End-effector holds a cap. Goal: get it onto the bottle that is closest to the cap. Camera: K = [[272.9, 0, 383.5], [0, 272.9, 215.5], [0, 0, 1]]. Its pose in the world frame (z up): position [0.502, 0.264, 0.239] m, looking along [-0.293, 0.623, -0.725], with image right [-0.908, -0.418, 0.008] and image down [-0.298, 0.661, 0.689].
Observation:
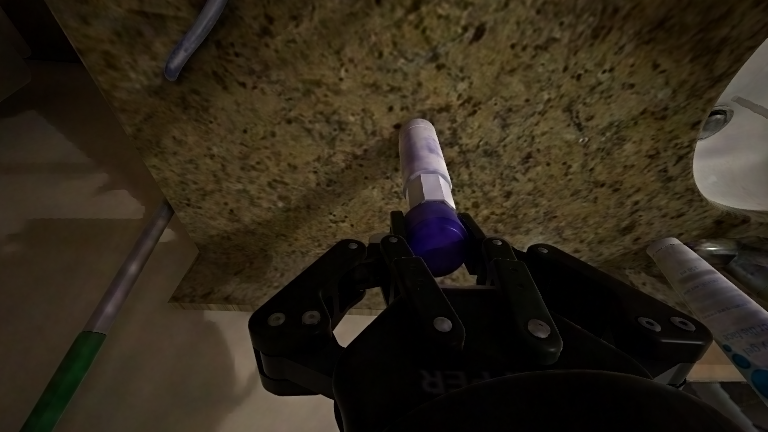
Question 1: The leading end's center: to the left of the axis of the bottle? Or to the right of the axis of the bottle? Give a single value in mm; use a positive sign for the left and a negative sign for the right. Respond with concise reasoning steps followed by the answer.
Leading end at (428, 228), bottle at (431, 216)
Gap along the axis ≈ 9.4 mm
Pushed straight on, it lands at (426, 217)
Its miss has a component of 5.1 px to the left
Scale that way ≈ 1.56 px/mm
Offset = 5.1 / 1.56 = 3.3 mm
Answer: 3.3
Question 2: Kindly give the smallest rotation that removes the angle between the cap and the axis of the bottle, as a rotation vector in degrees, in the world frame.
[-20, -8, 0]
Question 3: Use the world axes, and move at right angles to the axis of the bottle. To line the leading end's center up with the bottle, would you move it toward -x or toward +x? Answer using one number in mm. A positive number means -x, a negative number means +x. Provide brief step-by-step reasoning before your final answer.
Move to the right ≈ 3.3 mm, along [-0.78, -0.62, 0.00]
Move further from the camera ≈ -0.1 mm, along [-0.62, 0.78, 0.00]
x: 3.3 × -0.78 + -0.1 × -0.62 = -2.5 mm
Answer: 2.5
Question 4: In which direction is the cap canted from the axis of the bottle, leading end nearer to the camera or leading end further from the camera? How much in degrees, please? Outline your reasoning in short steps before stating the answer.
If it were straight, the cap would be seen about 47° from end-on
It's seen about 27° from end-on
Its back end leans 47 - 27 = 20° nearer to the camera, so its leading end points further from the camera
Answer: 20° further
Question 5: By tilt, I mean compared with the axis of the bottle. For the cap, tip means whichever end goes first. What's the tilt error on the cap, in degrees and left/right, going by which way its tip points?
6° left
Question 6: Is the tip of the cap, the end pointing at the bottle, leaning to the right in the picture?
No
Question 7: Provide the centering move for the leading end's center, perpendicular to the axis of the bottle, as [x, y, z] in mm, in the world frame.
[-2.5, -2.2, 0.0]
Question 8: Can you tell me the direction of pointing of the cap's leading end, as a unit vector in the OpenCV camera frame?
[-0.02, -0.38, 0.93]
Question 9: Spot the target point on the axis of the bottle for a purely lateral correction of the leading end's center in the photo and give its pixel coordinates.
(433, 227)
